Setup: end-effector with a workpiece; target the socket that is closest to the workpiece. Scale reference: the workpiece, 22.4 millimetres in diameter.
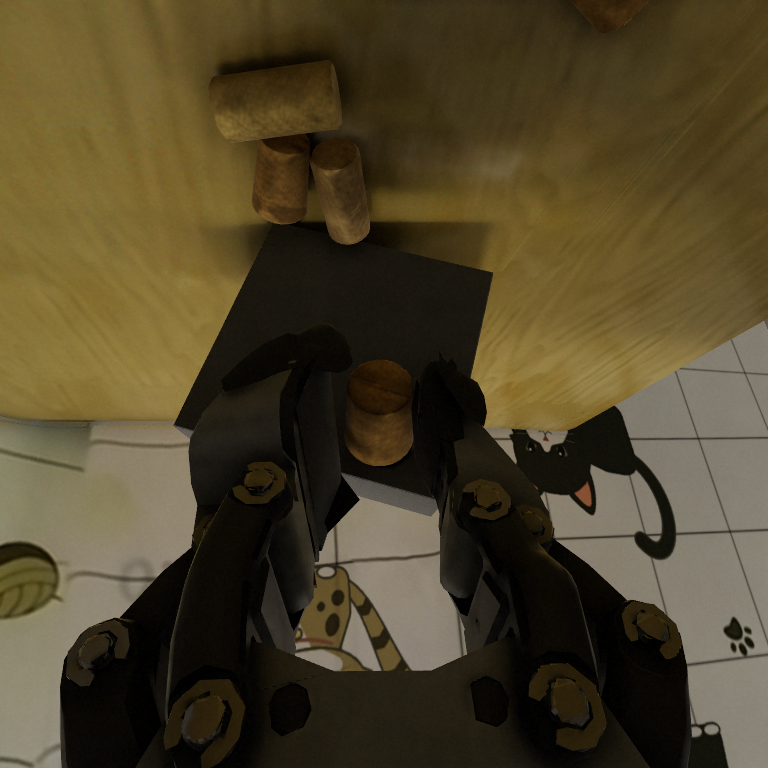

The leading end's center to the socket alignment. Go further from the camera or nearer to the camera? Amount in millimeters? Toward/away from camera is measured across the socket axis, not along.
further, 5.9 mm
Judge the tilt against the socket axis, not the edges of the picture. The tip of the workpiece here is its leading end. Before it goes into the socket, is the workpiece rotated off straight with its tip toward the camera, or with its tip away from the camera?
It's rotated with its tip toward the camera.
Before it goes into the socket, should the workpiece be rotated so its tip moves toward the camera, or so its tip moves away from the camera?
It should be rotated so its tip moves away from the camera.
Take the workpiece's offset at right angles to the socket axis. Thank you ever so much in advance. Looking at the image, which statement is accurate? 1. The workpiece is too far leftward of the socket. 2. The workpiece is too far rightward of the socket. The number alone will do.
1
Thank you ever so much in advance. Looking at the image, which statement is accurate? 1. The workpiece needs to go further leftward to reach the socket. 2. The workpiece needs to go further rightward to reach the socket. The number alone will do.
2
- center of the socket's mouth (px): [384, 436]
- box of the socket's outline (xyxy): [353, 407, 415, 467]
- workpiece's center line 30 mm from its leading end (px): [380, 386]
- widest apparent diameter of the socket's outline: 63 px
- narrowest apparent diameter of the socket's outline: 60 px
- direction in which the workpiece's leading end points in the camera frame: [-0.02, 0.52, 0.85]
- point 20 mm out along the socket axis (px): [385, 419]
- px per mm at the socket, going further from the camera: 2.6
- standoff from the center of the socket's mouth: 22.0 mm
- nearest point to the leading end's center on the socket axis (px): [385, 417]
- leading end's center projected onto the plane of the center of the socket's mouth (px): [378, 451]
